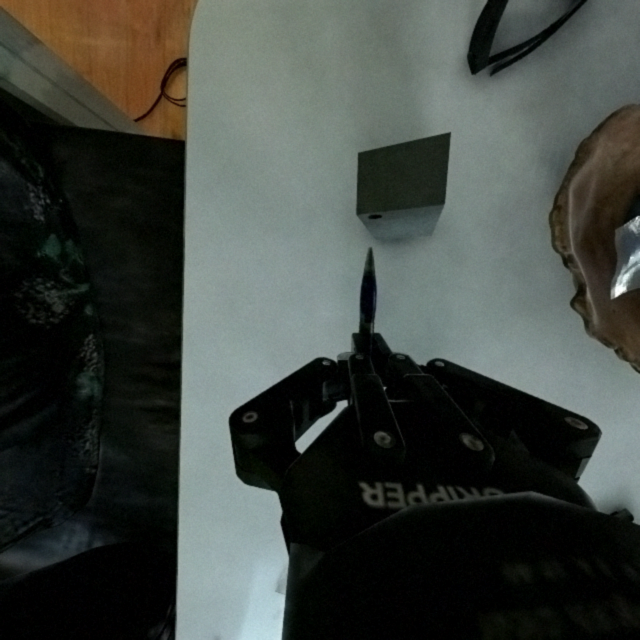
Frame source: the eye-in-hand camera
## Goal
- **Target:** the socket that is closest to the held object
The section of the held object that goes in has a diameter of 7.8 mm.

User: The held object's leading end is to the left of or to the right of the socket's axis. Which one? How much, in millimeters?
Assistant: 2.2 mm left
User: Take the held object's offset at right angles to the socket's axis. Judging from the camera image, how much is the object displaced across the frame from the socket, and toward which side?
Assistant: 2.2 mm toward the left
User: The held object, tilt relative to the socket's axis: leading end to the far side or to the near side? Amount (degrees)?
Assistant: 0.7° to the near side
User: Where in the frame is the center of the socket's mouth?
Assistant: (374, 216)
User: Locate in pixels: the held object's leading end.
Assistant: (370, 247)
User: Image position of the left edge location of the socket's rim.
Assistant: (367, 217)
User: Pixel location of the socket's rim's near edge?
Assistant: (375, 214)
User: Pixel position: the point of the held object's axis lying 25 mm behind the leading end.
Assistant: (368, 284)
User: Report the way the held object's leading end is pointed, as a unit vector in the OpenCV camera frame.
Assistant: [0.01, -0.99, -0.16]
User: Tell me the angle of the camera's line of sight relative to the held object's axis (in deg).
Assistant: 81.0
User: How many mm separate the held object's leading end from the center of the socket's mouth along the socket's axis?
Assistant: 20.0 mm
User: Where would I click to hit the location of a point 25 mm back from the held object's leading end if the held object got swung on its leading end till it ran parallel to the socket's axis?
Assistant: (368, 284)
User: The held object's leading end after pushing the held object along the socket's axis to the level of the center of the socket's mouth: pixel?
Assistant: (371, 216)
